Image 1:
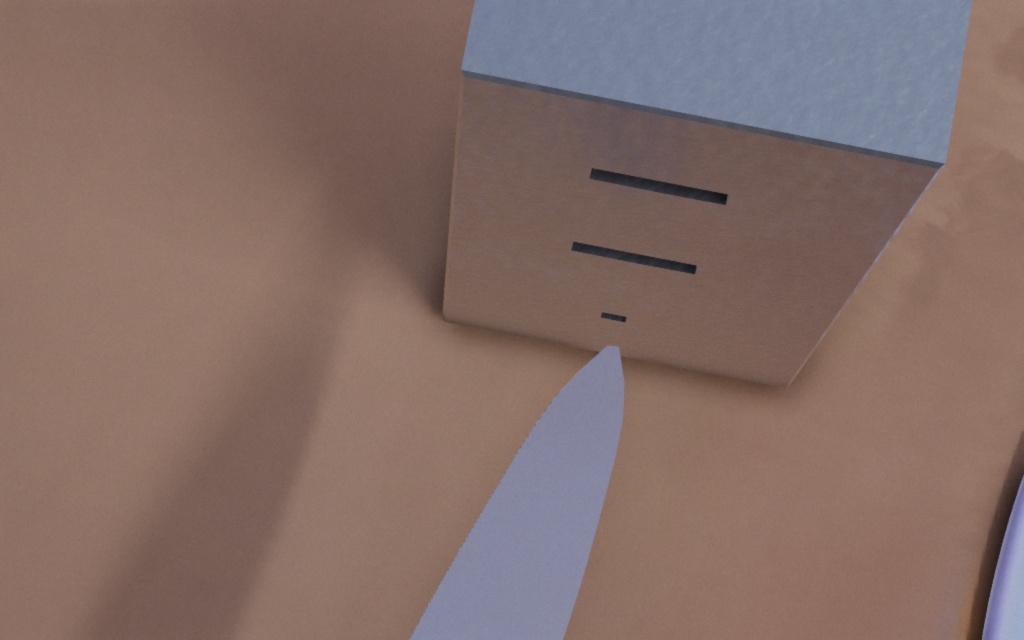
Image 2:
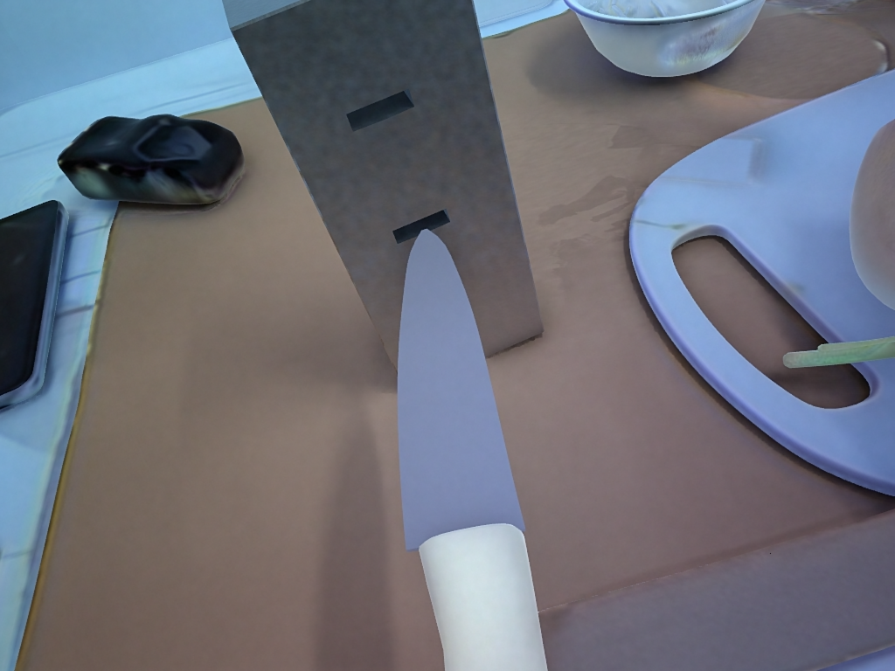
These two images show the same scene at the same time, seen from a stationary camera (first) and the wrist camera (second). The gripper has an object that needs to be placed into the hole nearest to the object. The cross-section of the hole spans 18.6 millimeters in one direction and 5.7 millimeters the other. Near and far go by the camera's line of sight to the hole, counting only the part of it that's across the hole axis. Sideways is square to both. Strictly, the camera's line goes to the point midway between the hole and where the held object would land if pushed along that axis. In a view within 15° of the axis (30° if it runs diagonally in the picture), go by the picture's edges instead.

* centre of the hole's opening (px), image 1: (634, 258)
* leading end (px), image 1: (614, 345)
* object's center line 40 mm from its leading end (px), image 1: (506, 602)
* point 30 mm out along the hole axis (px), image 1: (597, 456)
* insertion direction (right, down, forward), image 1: [0.19, -0.96, 0.21]
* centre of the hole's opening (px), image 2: (421, 226)
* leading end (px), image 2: (425, 230)
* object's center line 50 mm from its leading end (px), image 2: (441, 348)
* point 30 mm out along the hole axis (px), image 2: (451, 282)
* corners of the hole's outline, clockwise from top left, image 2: (392, 231), (446, 208), (450, 222), (397, 244)
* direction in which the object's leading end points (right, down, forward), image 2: [-0.10, -0.68, 0.72]
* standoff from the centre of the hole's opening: 15.6 mm
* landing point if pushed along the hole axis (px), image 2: (410, 203)
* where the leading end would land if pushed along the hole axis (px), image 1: (634, 241)
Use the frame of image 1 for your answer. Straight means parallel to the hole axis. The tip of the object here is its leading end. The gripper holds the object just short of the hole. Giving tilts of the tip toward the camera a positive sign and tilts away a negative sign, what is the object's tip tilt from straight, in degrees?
-3°
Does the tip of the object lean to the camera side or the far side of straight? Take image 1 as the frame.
It leans to the far side, by 3°.
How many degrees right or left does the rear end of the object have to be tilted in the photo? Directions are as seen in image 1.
12° right.
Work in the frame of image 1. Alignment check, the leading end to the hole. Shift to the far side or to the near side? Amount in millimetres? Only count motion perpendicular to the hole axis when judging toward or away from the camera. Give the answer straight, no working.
far side, 10.0 mm
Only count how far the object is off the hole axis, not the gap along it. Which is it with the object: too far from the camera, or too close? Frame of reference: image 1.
Too close to the camera, 10.0 mm.
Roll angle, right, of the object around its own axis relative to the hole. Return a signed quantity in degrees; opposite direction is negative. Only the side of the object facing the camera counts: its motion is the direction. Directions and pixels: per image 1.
9
